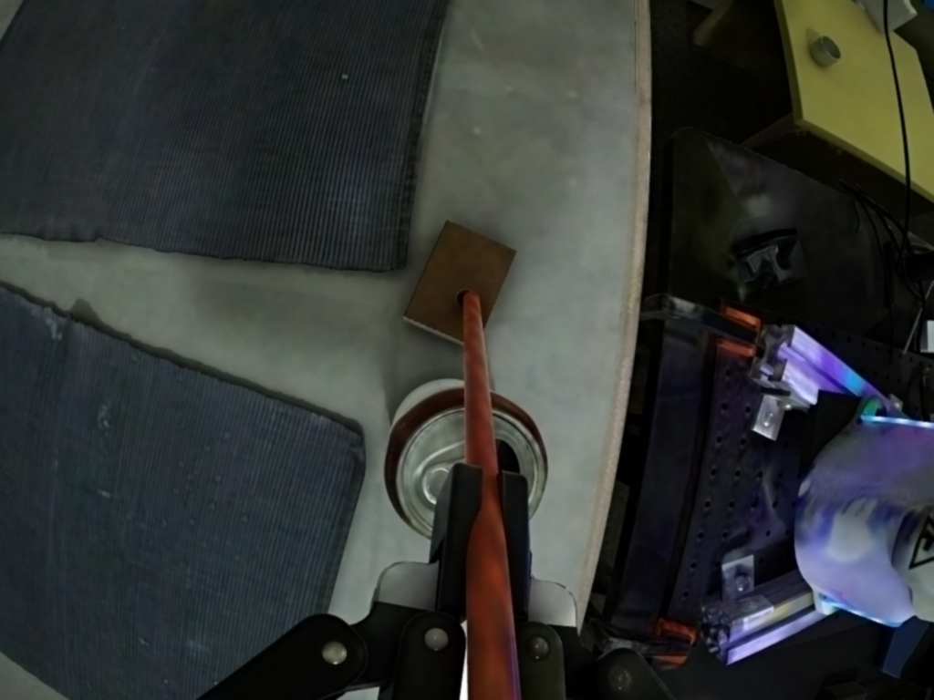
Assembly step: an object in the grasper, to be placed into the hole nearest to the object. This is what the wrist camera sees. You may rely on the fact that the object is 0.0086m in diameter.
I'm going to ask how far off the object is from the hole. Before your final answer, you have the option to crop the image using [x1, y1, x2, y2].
[410, 230, 510, 330]
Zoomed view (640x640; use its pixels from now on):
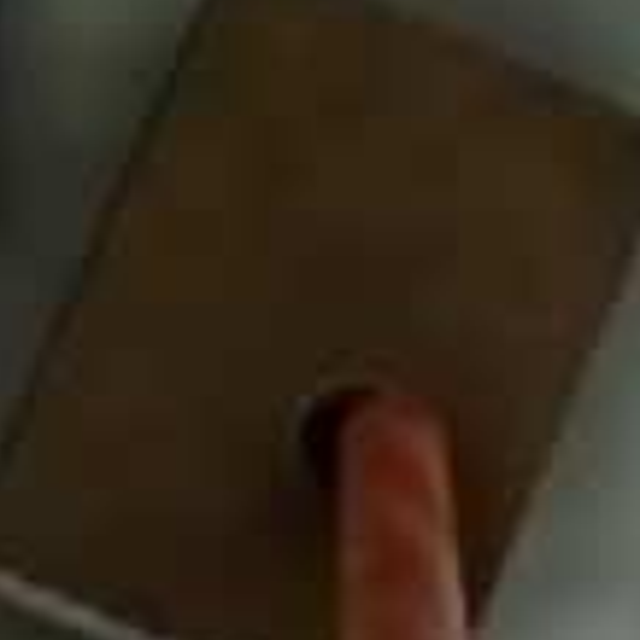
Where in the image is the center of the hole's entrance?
(355, 441)
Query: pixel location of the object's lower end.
(392, 442)
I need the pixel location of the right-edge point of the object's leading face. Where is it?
(442, 444)
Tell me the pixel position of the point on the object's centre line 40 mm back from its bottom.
(401, 597)
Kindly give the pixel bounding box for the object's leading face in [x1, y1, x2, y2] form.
[341, 394, 442, 490]
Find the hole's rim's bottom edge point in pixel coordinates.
(355, 498)
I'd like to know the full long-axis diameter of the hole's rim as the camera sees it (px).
117 px
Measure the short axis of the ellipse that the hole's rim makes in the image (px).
114 px
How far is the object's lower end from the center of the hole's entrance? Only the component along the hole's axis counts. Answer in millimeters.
Hard to tell when looking along the axis: about 0 to 19 mm. A look from the side would settle it.
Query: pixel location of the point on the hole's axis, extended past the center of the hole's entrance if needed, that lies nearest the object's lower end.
(358, 438)
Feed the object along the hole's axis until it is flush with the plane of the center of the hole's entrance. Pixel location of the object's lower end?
(389, 445)
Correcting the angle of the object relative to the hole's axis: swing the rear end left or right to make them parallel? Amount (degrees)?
Right, 6°
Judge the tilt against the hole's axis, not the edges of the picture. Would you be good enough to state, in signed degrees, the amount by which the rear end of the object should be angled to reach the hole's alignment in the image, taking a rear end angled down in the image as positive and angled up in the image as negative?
-24°
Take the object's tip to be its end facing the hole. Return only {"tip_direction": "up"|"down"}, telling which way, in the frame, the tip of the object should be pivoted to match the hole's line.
{"tip_direction": "down"}
